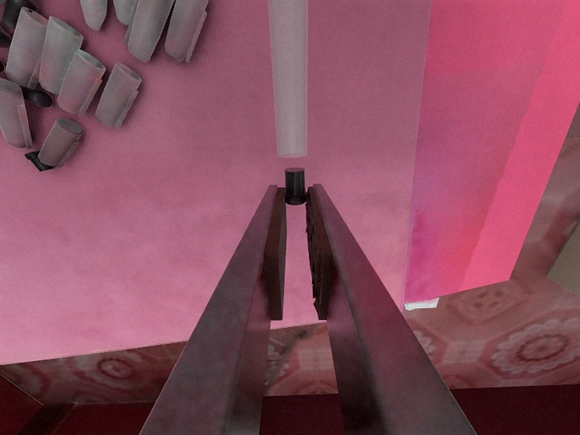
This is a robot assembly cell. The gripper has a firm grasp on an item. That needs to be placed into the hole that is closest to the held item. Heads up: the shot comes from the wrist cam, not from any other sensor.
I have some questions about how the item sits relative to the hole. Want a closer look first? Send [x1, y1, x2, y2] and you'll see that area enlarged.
[250, 130, 350, 230]
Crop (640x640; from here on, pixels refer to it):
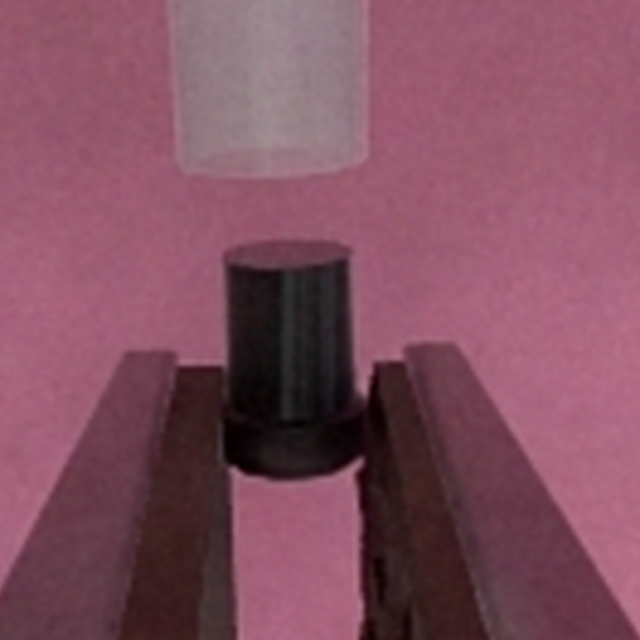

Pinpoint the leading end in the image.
(286, 252)

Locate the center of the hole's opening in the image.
(271, 160)

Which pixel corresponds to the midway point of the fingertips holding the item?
(292, 512)

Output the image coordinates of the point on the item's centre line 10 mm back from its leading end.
(292, 427)

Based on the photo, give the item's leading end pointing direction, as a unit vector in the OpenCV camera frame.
[-0.05, -0.89, -0.45]

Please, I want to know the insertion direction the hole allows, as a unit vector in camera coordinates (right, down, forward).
[-0.04, -0.89, -0.46]

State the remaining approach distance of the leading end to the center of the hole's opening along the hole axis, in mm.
5 mm

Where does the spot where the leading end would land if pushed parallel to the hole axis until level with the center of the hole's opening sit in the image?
(284, 155)

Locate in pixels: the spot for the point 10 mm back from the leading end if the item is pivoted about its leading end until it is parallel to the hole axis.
(291, 427)

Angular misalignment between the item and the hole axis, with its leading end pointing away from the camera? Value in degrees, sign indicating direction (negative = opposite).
0.7

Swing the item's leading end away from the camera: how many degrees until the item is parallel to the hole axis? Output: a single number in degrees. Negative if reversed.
-0.7

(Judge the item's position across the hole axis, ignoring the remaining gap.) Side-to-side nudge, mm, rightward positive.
-1 mm

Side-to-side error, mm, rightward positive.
1 mm

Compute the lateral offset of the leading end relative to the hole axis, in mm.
2 mm
